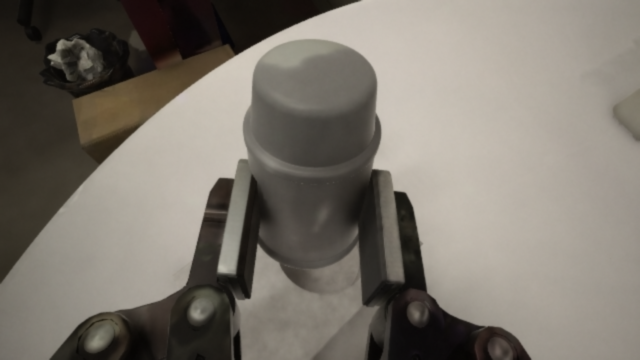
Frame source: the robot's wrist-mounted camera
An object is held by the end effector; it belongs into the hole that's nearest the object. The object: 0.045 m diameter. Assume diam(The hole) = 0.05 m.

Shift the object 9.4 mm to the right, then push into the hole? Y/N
No. Tilt the object's tail end 10° toward the bottom of the picture, pivoting on its leading end. Then make that move, and guide it straight in.
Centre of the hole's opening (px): (323, 242)
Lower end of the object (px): (307, 216)
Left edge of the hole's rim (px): (275, 242)
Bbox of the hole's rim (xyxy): [275, 198, 371, 293]
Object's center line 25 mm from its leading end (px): (310, 180)
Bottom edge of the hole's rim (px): (324, 294)
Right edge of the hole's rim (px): (371, 243)
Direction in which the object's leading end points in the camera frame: [-0.07, 0.59, 0.81]
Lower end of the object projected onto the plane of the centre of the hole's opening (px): (305, 241)
